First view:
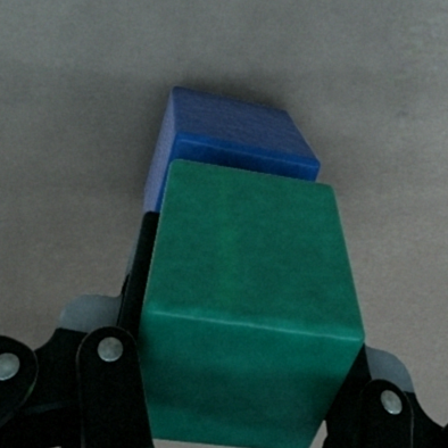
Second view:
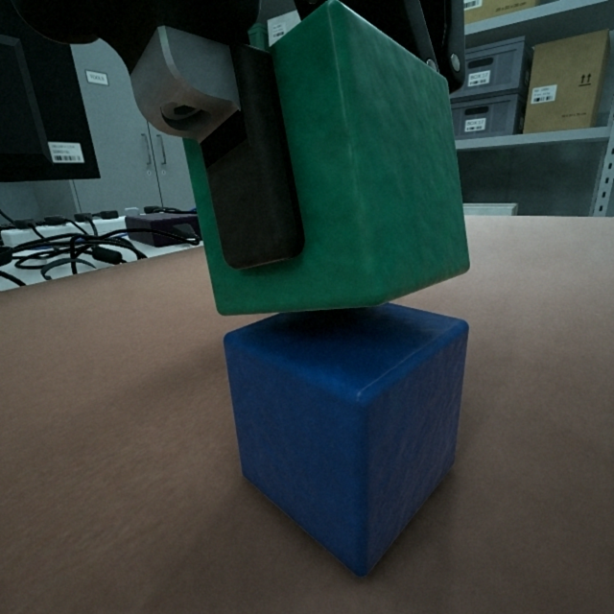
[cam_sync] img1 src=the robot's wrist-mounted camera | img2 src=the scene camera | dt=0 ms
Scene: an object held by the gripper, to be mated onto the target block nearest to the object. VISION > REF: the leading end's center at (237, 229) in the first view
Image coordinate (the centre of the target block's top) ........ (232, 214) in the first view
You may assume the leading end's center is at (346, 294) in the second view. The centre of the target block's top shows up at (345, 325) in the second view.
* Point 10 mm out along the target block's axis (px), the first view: (236, 232)
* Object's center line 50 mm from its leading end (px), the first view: (235, 389)
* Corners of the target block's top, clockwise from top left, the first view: (177, 133), (323, 163), (280, 286), (140, 266)
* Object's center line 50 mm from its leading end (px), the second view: (314, 98)
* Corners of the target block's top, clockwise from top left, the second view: (219, 332), (337, 288), (471, 318), (362, 398)
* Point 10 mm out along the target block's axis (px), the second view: (345, 291)
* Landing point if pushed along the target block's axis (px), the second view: (346, 326)
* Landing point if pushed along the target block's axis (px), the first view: (233, 213)
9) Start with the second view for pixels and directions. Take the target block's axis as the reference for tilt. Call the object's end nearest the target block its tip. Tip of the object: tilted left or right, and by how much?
Right by 8°
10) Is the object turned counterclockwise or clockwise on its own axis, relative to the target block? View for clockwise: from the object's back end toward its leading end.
Counterclockwise
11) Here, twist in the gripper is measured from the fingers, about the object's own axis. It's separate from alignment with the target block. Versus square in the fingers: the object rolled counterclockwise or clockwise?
Counterclockwise
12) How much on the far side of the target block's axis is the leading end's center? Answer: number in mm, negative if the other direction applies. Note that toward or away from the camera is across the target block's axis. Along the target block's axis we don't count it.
-0.6
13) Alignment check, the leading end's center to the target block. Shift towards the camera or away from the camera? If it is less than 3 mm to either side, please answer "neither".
neither
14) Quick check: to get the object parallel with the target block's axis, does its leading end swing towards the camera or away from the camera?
Away
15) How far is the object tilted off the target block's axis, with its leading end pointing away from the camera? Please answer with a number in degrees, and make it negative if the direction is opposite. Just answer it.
-13
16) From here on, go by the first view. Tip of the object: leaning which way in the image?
Right
